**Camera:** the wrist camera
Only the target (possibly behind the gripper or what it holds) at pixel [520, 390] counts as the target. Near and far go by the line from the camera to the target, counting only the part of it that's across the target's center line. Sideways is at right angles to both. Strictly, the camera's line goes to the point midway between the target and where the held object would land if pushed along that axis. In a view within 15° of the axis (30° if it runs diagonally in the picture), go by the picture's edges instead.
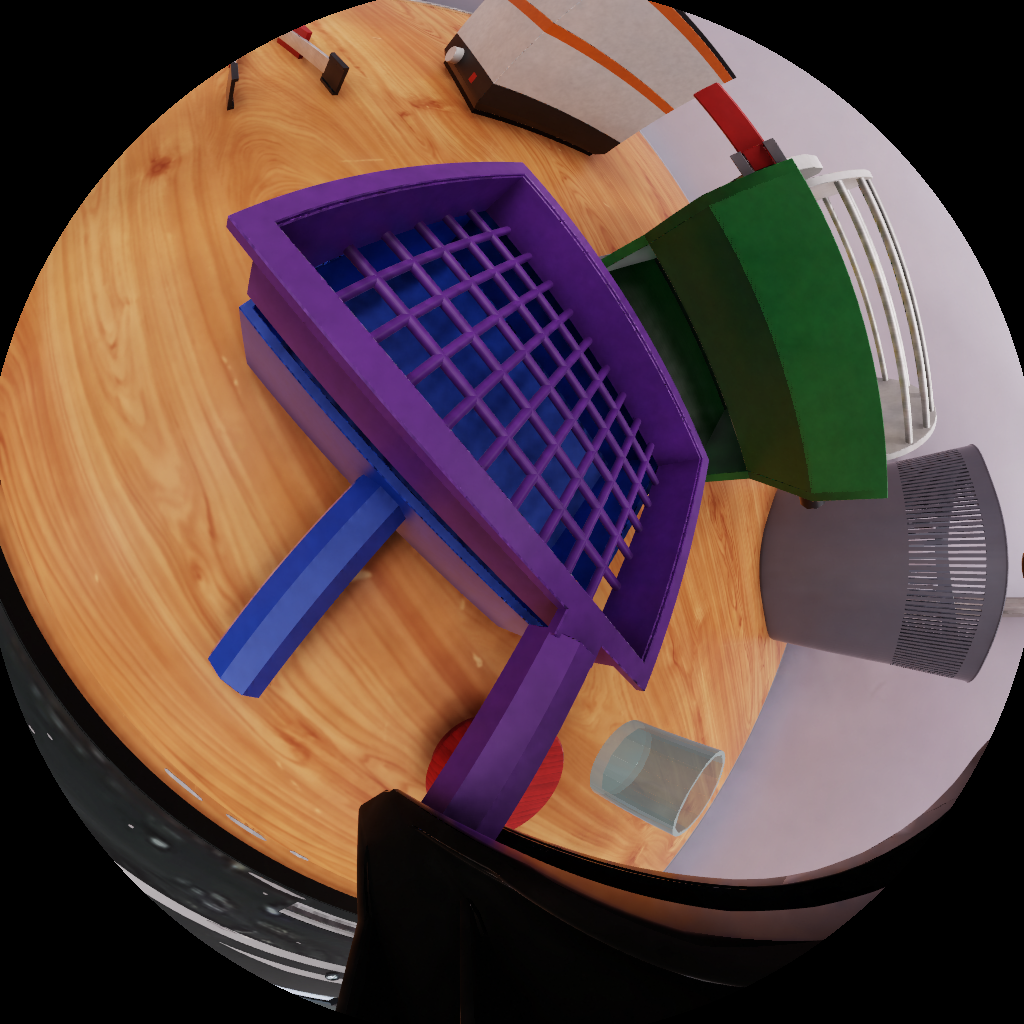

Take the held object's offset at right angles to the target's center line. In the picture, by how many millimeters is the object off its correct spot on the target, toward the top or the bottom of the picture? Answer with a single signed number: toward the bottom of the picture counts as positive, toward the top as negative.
+4.4 mm
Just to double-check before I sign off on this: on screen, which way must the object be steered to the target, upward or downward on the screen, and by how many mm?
Upward, 4.4 mm
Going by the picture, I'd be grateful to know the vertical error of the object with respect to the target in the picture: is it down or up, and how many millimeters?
Down, 4.4 mm
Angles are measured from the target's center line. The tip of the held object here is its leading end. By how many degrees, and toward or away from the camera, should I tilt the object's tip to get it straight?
7.7 degrees, away from the camera.
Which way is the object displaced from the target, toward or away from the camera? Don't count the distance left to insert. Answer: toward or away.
toward
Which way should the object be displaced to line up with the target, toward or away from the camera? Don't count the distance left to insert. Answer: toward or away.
away
